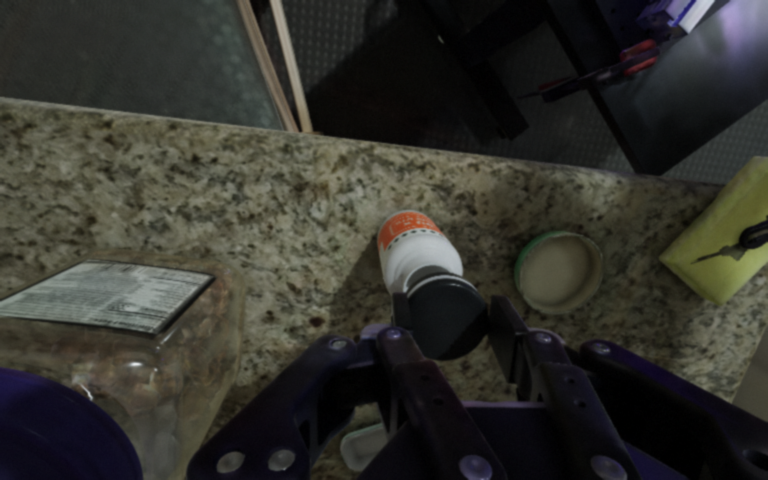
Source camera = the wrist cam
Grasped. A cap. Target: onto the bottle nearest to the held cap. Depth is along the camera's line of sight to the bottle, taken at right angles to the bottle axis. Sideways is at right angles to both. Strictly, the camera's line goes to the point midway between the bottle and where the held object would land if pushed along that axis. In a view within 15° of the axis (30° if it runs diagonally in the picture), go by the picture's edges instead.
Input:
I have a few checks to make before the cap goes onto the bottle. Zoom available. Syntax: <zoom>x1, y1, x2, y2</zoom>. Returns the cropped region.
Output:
<zoom>360, 230, 500, 370</zoom>
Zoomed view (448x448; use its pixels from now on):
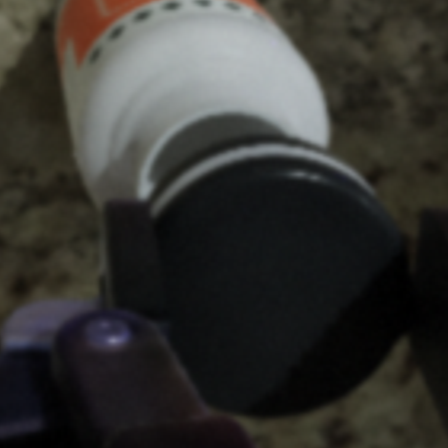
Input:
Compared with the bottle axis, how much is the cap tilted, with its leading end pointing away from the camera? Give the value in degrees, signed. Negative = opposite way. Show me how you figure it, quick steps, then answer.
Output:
If it were straight, the cap would be seen about 30° from end-on
It's seen about 26° from end-on
Its back end leans 30 - 26 = 4° toward the camera, so its leading end points away from the camera
Final answer: 4
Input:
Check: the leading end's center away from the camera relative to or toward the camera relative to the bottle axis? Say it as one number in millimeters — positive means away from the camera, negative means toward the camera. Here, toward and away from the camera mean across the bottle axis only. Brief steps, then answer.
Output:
Leading end at [257, 257], bottle at [226, 189]
Gap along the axis ≈ 28.8 mm
Pushed straight on, it lands at [221, 181]
Its miss has a component of 9.7 px toward the camera
Scale that way ≈ 5.1 px/mm
Offset = 9.7 / 5.1 = 1.9 mm
Final answer: -1.9
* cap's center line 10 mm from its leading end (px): [270, 285]
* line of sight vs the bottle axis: 27°
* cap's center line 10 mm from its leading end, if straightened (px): [272, 289]
